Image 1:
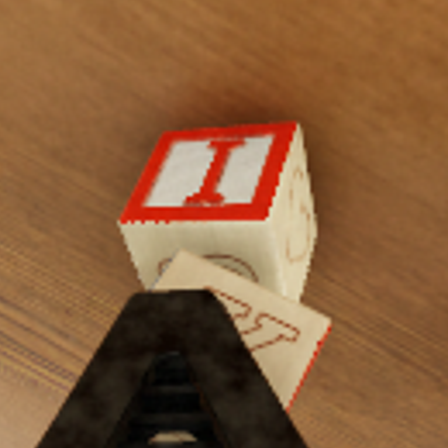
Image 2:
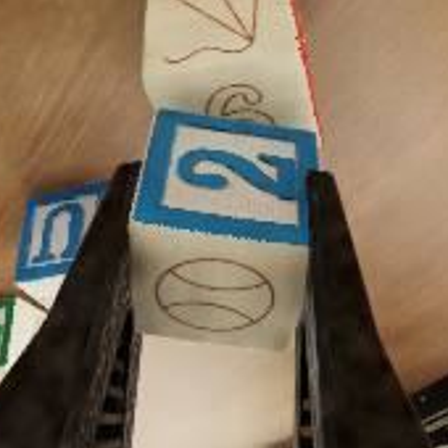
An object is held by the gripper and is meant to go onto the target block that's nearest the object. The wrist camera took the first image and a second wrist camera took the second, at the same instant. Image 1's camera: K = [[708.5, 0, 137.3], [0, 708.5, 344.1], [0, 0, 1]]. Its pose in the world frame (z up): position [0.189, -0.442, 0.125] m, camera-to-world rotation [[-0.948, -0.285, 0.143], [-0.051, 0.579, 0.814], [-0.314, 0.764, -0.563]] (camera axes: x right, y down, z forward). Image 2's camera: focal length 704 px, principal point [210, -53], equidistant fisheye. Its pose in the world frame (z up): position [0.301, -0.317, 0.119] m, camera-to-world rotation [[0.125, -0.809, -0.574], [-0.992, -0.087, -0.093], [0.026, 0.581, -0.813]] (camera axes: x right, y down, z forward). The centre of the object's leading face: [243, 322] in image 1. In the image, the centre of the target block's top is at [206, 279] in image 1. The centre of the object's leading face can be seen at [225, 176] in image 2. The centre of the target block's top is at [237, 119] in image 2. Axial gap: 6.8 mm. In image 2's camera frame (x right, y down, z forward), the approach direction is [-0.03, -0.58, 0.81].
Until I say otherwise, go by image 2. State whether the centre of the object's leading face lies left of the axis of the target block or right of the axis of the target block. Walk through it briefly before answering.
Leading end at [225, 176], target block at [237, 119]
Gap along the axis ≈ 6.8 mm
Pushed straight on, it lands at [224, 149]
Its miss has a component of 15.2 px left
Scale that way ≈ 5.12 px/mm
Offset = 15.2 / 5.12 = 3.0 mm
Answer: Left
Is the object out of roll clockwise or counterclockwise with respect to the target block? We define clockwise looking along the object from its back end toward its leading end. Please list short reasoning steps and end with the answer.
Across its leading end, its midline runs from [148, 164] to [301, 187]
Matched to the target block, that would run from [151, 185] to [302, 165]
So it's rolled about 22° clockwise
Answer: Clockwise
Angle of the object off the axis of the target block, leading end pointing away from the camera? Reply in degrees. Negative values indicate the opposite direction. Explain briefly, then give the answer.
If it were straight, the object would be seen about 54° from end-on
It's seen about 42° from end-on
Its back end leans 54 - 42 = 12° closer to the camera, so its leading end points farther from the camera
Answer: 12
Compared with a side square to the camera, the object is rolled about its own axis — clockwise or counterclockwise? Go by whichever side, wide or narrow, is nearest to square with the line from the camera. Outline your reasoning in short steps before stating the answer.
Across its leading end, its midline runs from [148, 164] to [301, 187]
Square to the camera, that would run from [148, 169] to [302, 182]
So it's rolled about 5° clockwise
Answer: Clockwise
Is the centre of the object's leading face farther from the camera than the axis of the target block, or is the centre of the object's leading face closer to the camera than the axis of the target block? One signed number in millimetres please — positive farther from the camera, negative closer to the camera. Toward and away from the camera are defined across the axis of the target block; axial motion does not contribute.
9.0
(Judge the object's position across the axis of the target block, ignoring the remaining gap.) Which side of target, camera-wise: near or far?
Far.
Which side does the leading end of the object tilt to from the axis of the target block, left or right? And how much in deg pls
Right, 5 degrees
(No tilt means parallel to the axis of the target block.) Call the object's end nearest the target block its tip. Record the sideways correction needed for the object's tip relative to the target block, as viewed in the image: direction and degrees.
Left, 5°
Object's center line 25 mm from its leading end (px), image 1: [181, 427]
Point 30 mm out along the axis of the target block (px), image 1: [161, 402]
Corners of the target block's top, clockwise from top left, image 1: [114, 222], [268, 219], [293, 333], [157, 326]
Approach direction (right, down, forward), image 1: [0.31, -0.76, 0.56]
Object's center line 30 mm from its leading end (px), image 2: [214, 296]
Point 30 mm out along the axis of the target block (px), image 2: [246, 256]
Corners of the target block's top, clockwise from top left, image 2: [137, 82], [302, 50], [325, 150], [183, 176]
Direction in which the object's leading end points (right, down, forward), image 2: [0.07, -0.39, 0.92]
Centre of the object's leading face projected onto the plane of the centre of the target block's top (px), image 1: [251, 296]
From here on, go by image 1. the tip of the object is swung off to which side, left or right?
right
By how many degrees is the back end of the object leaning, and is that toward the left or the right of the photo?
11°, toward the left.
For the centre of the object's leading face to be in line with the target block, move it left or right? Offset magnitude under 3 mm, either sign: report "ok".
Left
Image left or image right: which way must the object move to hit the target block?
Image left
